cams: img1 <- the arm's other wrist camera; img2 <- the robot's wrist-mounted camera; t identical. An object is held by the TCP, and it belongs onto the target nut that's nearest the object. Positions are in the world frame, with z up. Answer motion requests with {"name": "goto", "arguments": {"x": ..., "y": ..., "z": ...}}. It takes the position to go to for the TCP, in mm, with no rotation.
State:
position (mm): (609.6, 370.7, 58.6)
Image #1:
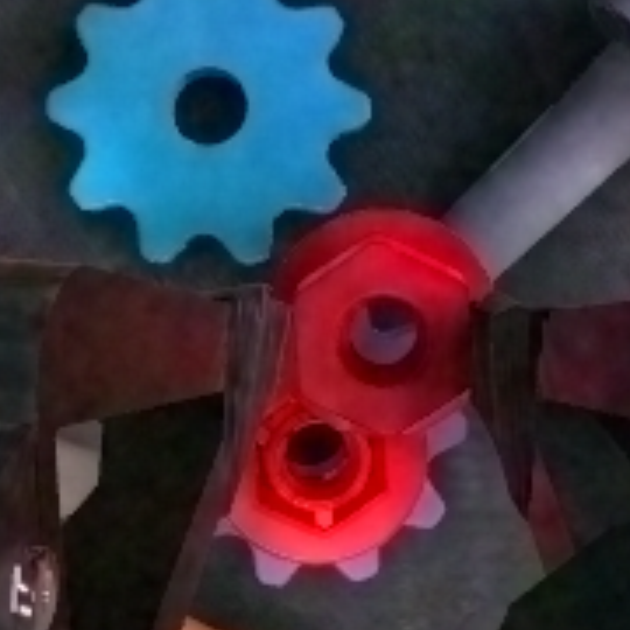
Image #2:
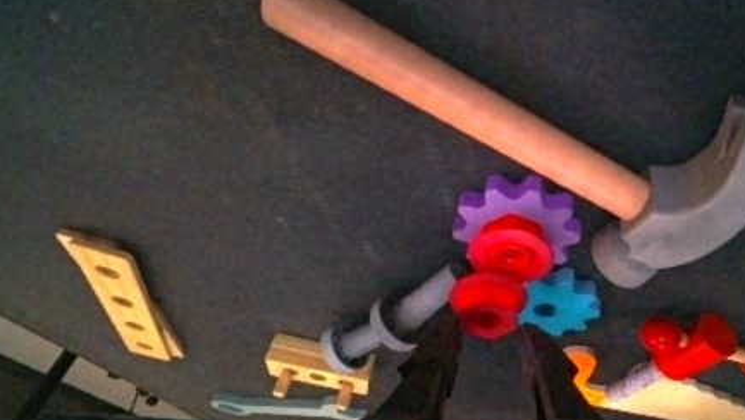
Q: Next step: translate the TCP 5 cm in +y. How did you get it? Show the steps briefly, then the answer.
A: Now at (609.6, 370.7, 58.6)
Move by (0.0, 50.0, 0.0)
x: 609.6 + 0.0 = 609.6
y: 370.7 + 50.0 = 420.7
z: 58.6 + 0.0 = 58.6
Answer: {"name": "goto", "arguments": {"x": 609.6, "y": 420.7, "z": 58.6}}
